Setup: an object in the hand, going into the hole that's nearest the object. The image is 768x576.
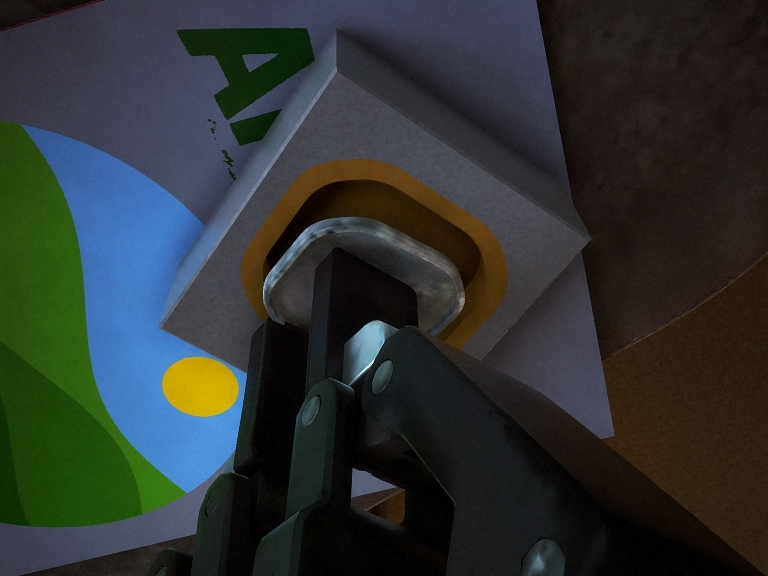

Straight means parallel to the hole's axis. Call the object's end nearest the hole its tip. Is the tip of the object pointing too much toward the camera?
Yes

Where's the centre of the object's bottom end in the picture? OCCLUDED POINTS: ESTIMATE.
(364, 289)

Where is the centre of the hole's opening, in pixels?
(375, 278)

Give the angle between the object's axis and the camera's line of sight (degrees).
43°

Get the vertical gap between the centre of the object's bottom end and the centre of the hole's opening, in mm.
4.5 mm

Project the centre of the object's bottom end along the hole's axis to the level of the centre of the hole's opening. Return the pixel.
(363, 279)
